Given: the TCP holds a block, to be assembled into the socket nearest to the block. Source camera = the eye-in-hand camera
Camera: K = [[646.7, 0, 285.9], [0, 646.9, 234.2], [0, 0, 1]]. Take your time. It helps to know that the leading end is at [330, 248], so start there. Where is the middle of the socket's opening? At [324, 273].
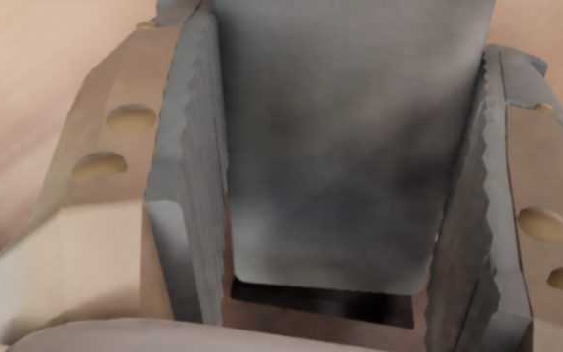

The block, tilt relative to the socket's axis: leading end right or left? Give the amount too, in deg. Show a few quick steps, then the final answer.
Leading end at [330, 248]
50 mm back along its center line: [342, 109]
If it were straight, that would be at [372, 101]
The difference has a component of 26.7 px left
At about 4.04 px/mm, that's 26.7 / 4.04 = 6.6 mm
Its back end leans asin(6.6 / 50) = 8° that way, so its leading end points right
So: 8 deg right
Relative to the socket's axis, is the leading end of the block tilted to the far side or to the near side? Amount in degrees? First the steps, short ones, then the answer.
If it were straight, the block would be seen about 50° from end-on
It's seen about 43° from end-on
Its back end leans 50 - 43 = 7° to the near side, so its leading end points to the far side
So: 7 deg to the far side
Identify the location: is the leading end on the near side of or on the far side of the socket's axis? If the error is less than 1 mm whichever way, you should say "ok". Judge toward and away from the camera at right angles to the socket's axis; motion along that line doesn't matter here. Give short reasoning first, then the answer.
Leading end at [330, 248], socket at [324, 273]
Gap along the axis ≈ 7.4 mm
Pushed straight in, it lands at [324, 266]
Its miss has a component of 6.8 px to the far side
Scale that way ≈ 2.19 px/mm
Offset = 6.8 / 2.19 = 3.1 mm
So: Far side
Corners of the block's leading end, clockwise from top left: [252, 204], [413, 216], [418, 299], [237, 284]
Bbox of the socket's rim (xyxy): [228, 222, 415, 329]
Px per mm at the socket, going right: 3.3
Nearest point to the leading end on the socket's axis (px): [329, 255]
